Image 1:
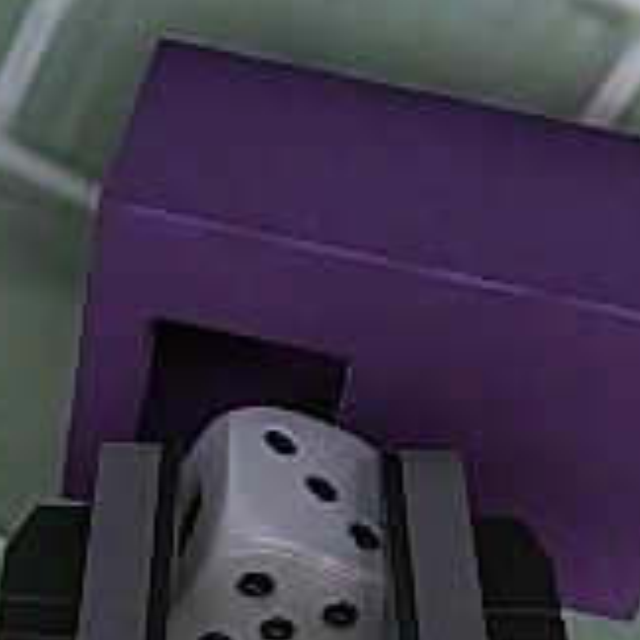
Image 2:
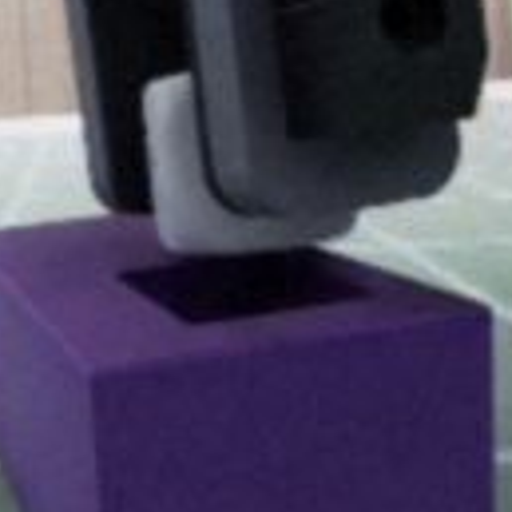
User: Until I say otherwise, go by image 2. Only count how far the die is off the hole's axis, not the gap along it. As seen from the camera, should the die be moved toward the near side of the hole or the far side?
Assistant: near
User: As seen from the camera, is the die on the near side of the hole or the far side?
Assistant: far
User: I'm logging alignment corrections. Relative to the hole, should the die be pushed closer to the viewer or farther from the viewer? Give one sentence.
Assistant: It should be pushed closer to the viewer.
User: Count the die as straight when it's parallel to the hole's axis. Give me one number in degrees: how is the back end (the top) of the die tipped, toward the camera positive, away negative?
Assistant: -7.1°
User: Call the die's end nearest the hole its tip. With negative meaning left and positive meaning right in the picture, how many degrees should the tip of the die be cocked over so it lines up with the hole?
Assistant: -4.4°
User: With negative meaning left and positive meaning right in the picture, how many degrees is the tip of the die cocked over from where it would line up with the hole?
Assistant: 4.4°
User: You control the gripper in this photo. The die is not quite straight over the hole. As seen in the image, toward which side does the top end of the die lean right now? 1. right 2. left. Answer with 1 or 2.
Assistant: 2
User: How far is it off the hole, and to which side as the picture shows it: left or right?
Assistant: 1.7 mm to the right
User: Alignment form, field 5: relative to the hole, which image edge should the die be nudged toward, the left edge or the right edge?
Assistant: Left edge
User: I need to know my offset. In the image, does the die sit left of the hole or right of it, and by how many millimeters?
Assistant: Right of it, 1.7 mm
